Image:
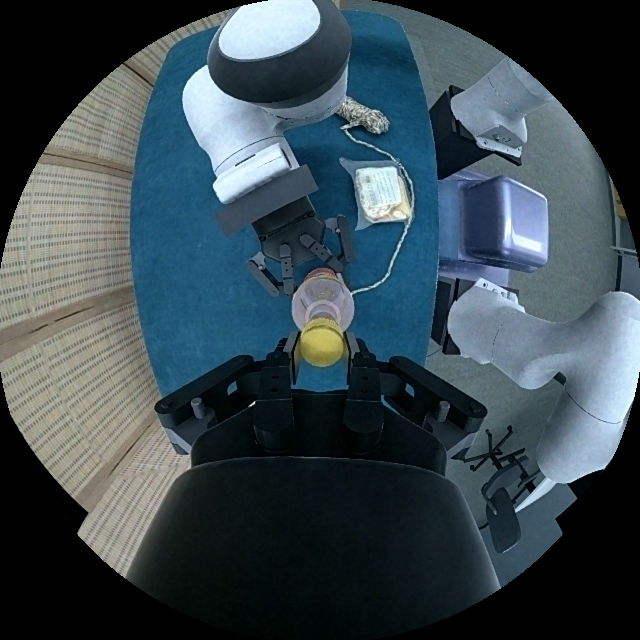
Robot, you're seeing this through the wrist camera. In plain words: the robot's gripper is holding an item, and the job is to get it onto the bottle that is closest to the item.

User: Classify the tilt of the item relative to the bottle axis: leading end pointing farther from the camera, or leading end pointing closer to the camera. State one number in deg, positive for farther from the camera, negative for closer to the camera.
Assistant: 0
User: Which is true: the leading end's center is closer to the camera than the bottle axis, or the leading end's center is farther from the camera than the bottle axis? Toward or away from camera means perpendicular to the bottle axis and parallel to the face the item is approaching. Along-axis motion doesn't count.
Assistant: farther
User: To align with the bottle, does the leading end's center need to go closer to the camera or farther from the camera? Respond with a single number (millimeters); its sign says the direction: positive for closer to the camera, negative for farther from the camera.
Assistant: 2
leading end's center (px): (322, 336)
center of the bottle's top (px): (323, 324)
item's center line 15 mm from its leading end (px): (321, 344)
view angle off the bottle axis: 18 degrees
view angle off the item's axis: 21 degrees
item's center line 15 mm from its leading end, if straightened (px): (321, 344)
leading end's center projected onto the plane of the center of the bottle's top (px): (322, 327)
